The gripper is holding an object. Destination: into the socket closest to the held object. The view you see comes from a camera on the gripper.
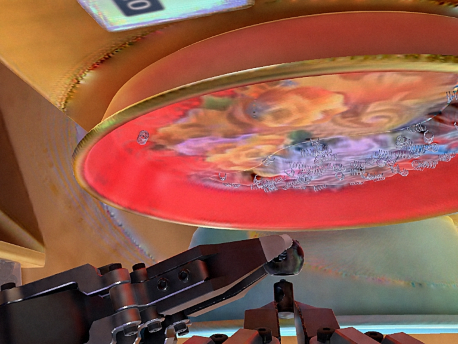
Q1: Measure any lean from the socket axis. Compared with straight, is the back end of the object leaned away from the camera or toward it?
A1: Toward the camera
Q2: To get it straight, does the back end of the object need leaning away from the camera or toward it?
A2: Away from the camera
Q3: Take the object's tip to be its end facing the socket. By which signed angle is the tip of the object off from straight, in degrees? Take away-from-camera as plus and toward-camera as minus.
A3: +16°
